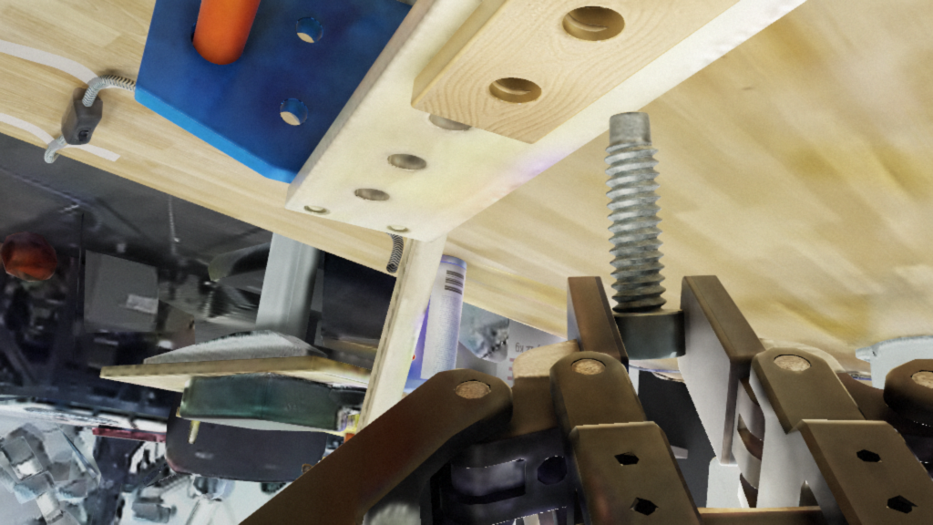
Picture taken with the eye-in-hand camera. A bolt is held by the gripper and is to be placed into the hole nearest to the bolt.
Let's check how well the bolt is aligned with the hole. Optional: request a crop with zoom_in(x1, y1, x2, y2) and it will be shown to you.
zoom_in(480, 0, 860, 380)
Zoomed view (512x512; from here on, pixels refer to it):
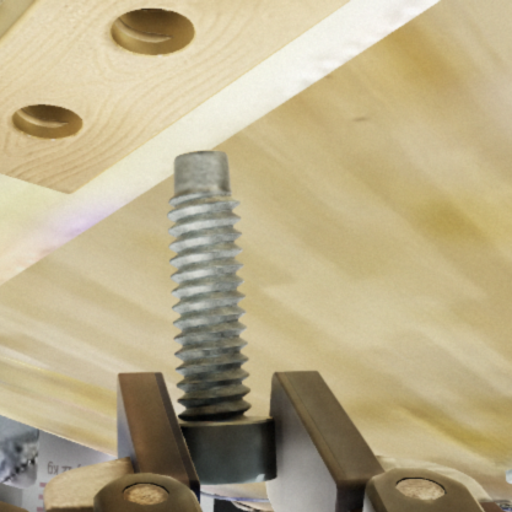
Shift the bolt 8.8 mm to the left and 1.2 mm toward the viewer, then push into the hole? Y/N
No. Swing the bolt's back end 7° to the left and 16° toward the viewer, pivoting on its leading end. Then make that move, and guide it straight in.
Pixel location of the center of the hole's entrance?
[152, 33]
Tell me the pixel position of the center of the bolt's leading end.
[200, 154]
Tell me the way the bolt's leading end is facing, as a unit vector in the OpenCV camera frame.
[-0.05, -1.00, 0.02]
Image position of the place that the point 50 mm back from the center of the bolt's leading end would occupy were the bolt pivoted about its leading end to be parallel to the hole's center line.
[182, 467]
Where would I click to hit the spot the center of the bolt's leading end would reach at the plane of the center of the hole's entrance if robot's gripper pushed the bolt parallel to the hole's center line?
[207, 39]
